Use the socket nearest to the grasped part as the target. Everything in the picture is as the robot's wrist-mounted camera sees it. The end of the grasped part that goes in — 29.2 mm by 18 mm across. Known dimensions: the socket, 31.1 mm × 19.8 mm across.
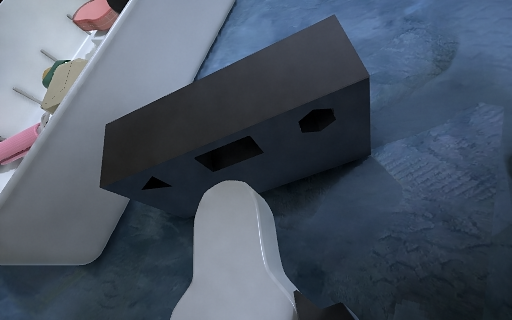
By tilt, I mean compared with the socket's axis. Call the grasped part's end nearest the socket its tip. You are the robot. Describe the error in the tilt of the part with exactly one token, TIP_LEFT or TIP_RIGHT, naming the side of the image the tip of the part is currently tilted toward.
TIP_RIGHT

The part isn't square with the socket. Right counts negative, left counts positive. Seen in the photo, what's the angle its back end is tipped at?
6°

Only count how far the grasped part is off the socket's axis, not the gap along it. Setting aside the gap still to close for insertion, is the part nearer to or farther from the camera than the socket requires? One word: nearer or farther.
nearer

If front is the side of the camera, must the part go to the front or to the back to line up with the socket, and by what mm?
To the back, 8.0 mm.

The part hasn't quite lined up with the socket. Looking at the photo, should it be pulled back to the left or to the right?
It should be pulled back to the right.

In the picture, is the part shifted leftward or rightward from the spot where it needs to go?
It's shifted leftward.

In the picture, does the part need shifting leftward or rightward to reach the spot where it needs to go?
It needs shifting rightward.
